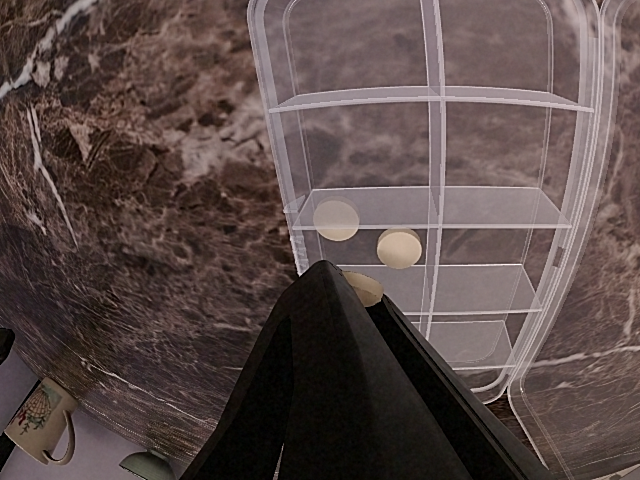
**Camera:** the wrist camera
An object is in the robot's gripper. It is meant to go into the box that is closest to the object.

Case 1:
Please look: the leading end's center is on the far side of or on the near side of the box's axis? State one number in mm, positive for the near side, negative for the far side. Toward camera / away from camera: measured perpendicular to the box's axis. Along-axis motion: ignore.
3
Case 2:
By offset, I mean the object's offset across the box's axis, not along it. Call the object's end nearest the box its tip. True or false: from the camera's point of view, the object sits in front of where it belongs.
True
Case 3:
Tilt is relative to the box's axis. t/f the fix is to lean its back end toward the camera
true
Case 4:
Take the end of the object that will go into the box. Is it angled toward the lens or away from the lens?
Toward the lens
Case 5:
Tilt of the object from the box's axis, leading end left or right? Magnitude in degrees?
Right, 5.9 deg
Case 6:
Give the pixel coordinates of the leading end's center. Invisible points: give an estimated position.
[357, 277]
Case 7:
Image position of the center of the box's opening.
[367, 275]
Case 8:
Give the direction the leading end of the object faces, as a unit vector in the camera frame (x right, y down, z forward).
[0.28, -0.85, 0.45]
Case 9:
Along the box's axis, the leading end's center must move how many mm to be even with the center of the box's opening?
4 mm
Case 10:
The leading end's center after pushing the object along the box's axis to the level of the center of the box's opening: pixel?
[359, 264]
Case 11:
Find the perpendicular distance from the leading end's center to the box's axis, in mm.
3 mm
